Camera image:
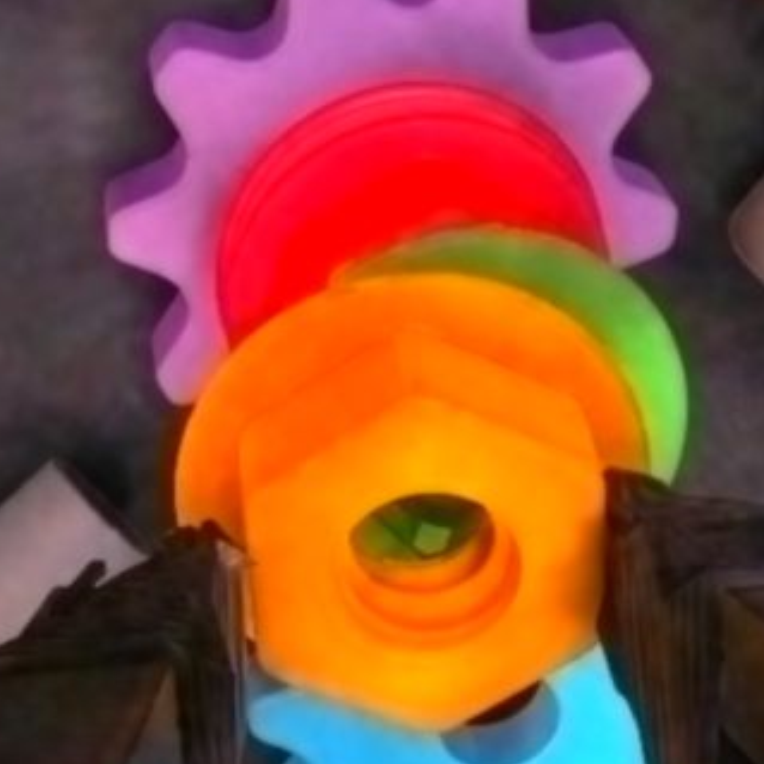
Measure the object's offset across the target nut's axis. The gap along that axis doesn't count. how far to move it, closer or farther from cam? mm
farther, 4.6 mm

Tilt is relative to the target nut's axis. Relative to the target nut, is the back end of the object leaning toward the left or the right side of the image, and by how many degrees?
Toward the left side, 4 degrees

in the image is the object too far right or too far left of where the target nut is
too far left

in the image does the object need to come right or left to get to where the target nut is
right
